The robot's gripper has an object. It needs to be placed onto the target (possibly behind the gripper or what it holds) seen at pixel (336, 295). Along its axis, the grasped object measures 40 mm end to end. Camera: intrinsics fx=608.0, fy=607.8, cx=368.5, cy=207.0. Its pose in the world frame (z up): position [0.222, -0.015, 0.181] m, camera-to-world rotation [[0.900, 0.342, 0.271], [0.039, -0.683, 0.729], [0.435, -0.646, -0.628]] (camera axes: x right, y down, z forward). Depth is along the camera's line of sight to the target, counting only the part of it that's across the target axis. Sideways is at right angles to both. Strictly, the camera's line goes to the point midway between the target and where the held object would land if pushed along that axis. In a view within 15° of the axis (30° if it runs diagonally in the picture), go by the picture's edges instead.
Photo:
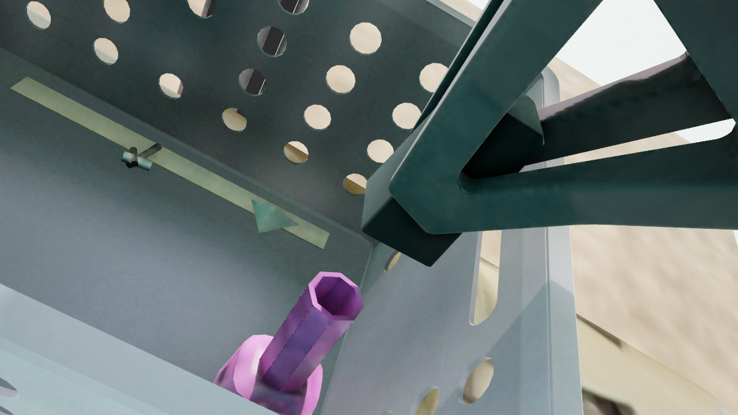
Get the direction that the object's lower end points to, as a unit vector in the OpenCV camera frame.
[-0.54, 0.62, 0.57]
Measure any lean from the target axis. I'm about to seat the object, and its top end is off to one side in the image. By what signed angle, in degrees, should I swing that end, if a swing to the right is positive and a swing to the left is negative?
-6°
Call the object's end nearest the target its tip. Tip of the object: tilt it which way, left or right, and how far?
6° to the right
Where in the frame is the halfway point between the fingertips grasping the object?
[416, 183]
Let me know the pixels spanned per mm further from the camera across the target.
3.0
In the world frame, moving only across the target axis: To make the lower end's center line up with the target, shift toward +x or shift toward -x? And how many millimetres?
5.7 mm -x
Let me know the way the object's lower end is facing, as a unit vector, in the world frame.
[-0.12, -0.03, -0.99]
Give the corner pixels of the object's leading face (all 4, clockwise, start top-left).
[366, 177], [431, 213], [432, 268], [360, 231]
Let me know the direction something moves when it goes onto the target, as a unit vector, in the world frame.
[0.00, 0.00, -1.00]
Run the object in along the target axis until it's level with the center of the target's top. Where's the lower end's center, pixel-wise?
[359, 275]
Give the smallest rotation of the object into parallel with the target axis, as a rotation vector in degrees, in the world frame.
[2, -7, 0]
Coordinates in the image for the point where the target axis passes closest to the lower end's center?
[375, 241]
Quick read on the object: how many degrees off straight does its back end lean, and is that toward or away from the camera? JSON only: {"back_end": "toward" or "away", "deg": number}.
{"back_end": "away", "deg": 4}
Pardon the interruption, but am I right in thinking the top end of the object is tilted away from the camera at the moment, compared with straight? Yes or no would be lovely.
Yes
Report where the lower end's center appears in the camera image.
[398, 221]
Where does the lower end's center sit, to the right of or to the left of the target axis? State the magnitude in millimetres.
1.6 mm right
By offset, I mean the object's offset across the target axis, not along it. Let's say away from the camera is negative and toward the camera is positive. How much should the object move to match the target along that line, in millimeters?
+10.4 mm
